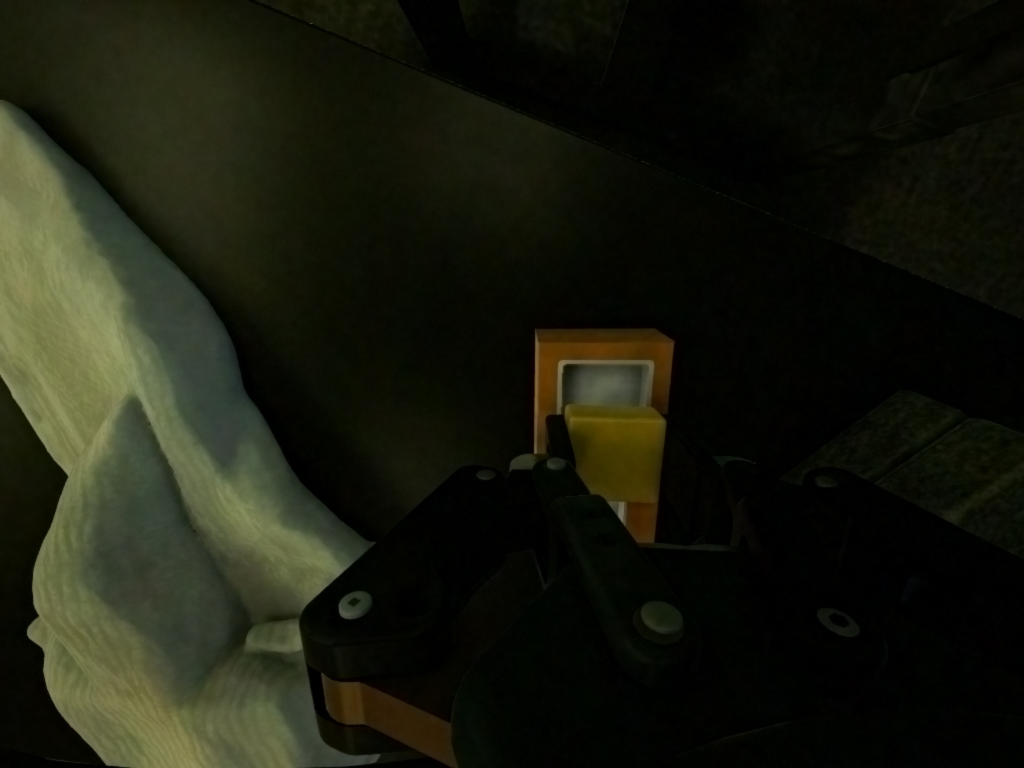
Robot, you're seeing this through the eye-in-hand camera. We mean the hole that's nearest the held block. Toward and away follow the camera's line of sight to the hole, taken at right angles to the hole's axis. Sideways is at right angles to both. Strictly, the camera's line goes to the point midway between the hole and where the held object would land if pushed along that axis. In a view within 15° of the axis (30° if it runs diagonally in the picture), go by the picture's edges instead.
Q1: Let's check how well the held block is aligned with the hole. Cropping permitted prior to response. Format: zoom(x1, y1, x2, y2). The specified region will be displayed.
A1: zoom(470, 320, 680, 530)
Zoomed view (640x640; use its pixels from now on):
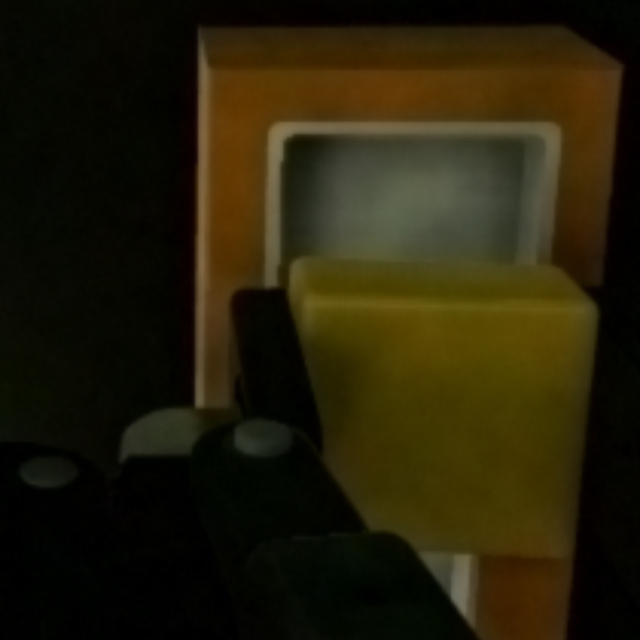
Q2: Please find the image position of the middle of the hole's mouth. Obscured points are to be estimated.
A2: [408, 252]
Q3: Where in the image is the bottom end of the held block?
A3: [416, 379]
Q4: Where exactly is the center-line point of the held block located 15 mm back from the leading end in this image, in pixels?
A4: [440, 427]
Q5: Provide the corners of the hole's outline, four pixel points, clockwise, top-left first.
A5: [282, 135], [547, 134], [527, 363], [276, 363]
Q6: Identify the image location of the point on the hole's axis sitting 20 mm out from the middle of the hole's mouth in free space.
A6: [438, 309]
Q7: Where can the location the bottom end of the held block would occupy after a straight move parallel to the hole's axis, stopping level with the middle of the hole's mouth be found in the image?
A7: [392, 323]
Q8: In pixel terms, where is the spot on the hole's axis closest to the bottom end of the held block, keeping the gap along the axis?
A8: [434, 302]
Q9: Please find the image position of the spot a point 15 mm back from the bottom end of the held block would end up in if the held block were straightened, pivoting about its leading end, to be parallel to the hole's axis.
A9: [442, 436]
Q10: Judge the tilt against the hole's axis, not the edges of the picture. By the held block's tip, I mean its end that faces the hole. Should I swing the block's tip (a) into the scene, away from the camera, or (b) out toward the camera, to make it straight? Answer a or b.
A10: b
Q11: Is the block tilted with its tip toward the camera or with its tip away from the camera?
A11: It's tilted 4° with its tip away from the camera.
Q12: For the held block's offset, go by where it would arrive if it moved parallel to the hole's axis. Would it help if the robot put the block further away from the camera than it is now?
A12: No
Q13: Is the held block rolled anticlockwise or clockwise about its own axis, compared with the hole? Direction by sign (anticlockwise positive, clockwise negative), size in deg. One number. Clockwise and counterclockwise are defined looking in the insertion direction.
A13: -2
